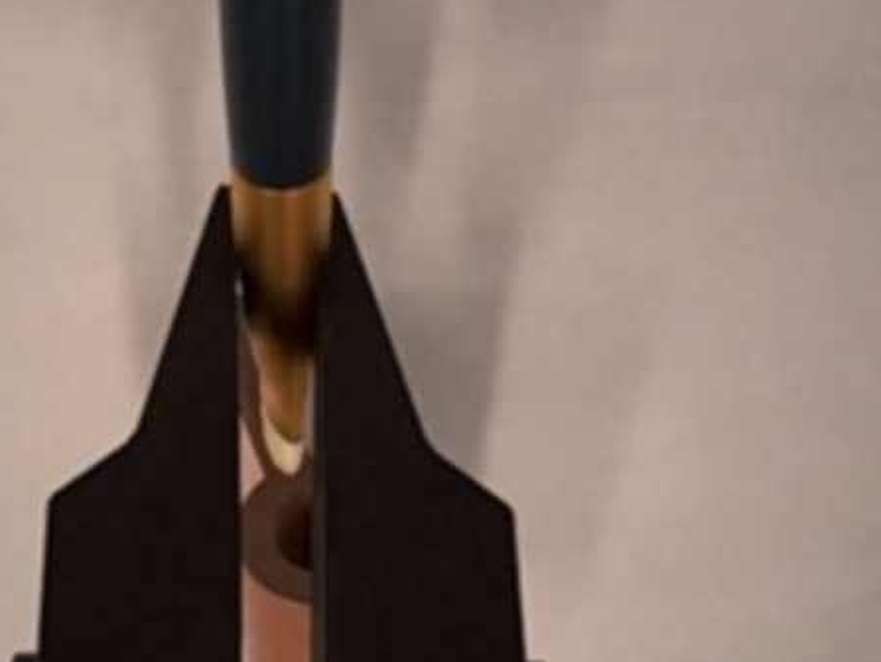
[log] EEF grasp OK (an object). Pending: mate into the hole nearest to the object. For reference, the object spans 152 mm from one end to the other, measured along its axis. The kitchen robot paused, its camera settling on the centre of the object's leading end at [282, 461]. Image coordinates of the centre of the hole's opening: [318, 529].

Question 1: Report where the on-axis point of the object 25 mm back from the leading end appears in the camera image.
[281, 305]
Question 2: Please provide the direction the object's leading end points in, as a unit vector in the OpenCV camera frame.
[-0.03, 0.61, 0.79]
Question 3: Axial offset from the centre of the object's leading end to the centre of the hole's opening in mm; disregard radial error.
5.4 mm
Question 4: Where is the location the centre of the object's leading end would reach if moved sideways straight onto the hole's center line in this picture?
[318, 500]
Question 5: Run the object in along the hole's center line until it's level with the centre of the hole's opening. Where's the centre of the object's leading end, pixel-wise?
[283, 491]
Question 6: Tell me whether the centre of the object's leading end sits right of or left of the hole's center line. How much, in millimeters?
3.2 mm left
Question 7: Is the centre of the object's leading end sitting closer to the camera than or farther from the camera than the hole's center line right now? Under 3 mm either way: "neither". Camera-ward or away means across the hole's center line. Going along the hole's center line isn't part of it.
Farther
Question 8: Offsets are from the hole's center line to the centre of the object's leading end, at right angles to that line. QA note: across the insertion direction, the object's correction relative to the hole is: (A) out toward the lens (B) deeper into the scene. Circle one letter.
A
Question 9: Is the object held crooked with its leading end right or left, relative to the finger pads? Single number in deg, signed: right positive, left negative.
2.1
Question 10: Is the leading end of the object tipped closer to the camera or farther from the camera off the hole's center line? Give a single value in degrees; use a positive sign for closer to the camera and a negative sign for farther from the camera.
-1.2
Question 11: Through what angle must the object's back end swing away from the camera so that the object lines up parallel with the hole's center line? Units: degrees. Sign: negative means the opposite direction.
1.2
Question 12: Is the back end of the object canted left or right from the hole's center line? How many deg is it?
1.0° right
